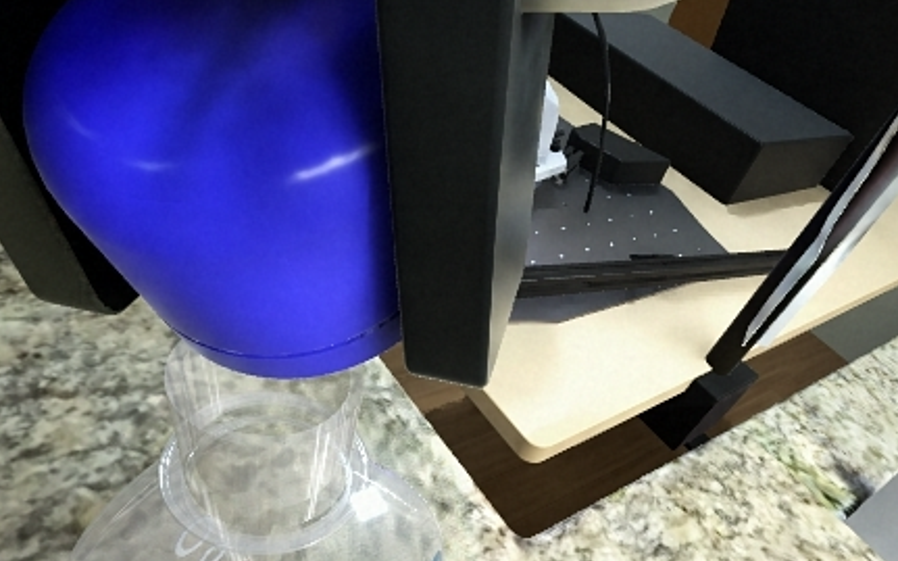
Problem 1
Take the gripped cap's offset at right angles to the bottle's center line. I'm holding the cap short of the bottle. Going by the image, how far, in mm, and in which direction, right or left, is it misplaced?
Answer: 4 mm, right

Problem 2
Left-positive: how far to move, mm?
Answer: 4 mm

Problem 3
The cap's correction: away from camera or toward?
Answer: Away from the camera.

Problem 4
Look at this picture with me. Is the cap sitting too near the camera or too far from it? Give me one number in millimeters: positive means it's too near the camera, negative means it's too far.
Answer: +5 mm

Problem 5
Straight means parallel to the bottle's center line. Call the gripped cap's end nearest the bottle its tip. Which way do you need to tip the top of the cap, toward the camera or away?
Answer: away

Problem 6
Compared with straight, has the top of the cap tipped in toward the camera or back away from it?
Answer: It has tipped 16.1 degrees in toward the camera.

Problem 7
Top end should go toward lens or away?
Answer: away

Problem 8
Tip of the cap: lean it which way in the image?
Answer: Left

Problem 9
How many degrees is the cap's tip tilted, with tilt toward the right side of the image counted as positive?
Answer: 20.1°

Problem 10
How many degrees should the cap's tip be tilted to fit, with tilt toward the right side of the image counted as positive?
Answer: -20.1°
